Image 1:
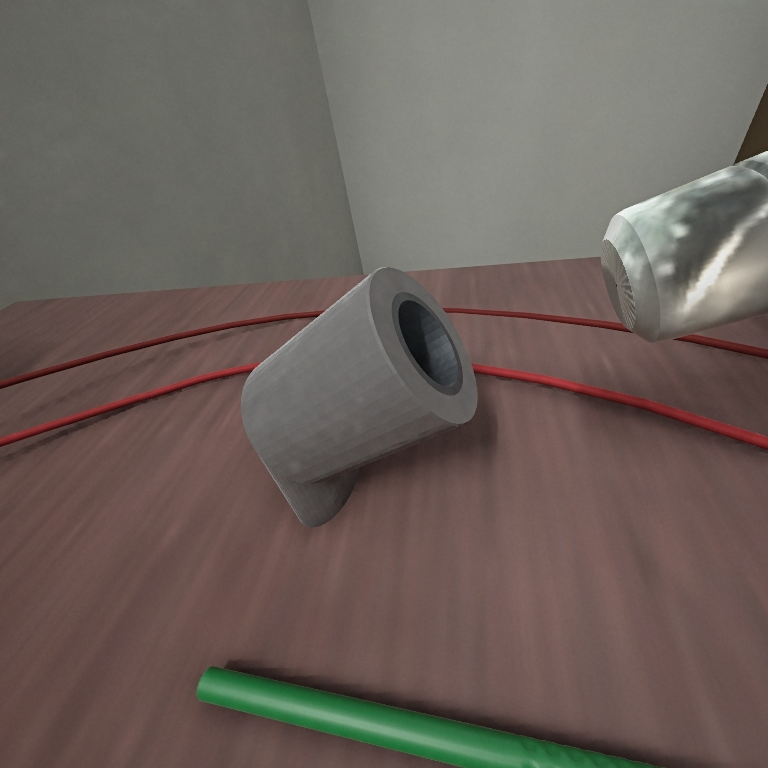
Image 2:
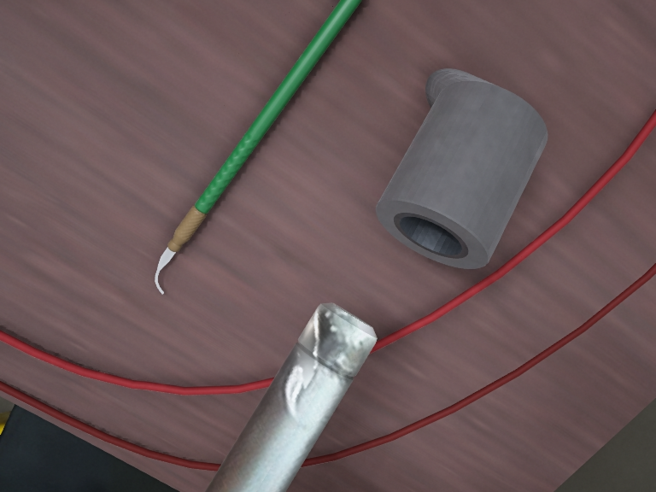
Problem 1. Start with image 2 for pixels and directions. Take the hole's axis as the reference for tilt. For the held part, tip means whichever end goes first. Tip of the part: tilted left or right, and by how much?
Right by 3°
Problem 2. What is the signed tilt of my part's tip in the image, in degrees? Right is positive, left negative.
3°
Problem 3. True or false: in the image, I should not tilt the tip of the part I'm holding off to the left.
False
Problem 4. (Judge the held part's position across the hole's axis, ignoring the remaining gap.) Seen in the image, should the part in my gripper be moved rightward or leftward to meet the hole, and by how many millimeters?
Rightward, 10.2 mm
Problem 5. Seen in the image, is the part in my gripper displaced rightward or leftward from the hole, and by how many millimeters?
Leftward, 10.2 mm
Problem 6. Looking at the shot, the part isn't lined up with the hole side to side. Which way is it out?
Left
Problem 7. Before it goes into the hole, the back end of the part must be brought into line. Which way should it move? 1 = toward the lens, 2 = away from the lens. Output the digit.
1
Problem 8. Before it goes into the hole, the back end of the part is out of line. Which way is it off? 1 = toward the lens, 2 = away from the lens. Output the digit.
2
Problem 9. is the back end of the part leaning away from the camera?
yes
